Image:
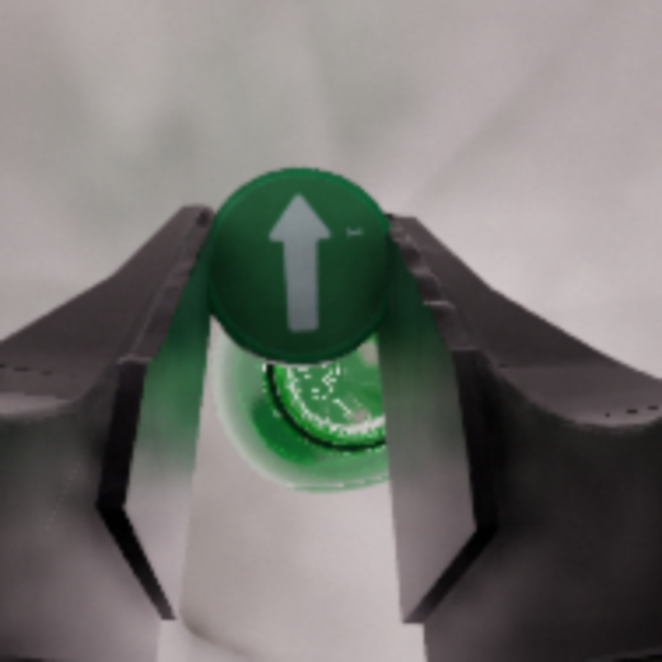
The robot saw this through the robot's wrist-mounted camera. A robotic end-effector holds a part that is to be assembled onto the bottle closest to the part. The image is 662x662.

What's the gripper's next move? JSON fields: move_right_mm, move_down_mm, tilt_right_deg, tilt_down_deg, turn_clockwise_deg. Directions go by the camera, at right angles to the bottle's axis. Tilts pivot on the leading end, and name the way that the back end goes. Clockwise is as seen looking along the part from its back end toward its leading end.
{"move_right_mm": 9.7, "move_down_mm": 14.5, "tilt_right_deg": -1, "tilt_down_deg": -1, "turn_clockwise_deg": 0}
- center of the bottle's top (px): [356, 365]
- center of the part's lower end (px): [298, 273]
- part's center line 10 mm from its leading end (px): [300, 266]
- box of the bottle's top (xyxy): [282, 293, 429, 438]
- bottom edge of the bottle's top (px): [357, 439]
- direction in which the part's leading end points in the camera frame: [0.01, 0.26, 0.97]
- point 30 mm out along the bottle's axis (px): [372, 360]

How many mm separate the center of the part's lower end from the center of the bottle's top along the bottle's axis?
Unclear when looking along the axis: roughly 0 to 13 mm. A side view would help.
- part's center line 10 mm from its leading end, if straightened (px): [299, 265]
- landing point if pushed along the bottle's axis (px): [297, 281]
